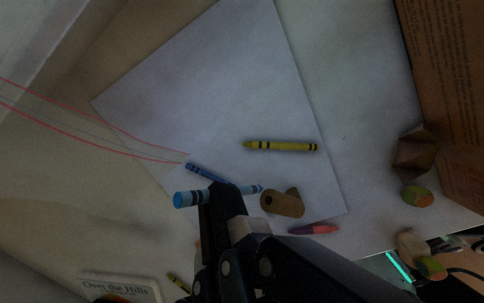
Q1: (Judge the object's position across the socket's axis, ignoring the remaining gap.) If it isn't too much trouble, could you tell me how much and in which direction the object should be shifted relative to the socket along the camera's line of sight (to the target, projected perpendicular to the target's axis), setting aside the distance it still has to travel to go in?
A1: 7.3 mm toward the camera
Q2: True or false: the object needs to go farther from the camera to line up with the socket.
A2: False
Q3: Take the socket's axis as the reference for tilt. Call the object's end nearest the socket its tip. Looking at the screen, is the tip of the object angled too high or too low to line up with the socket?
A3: Too high
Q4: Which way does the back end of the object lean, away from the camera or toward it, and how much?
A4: Toward the camera, 16.4 degrees.
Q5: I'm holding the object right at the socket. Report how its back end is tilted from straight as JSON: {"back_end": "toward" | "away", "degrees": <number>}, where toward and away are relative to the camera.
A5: {"back_end": "toward", "degrees": 16.4}
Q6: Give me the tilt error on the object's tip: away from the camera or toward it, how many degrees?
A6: Away from the camera, 16.4°
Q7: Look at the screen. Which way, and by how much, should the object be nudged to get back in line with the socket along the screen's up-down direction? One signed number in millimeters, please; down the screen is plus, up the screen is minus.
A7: +9.0 mm
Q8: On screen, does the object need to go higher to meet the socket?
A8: No
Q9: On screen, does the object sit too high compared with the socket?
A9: Yes
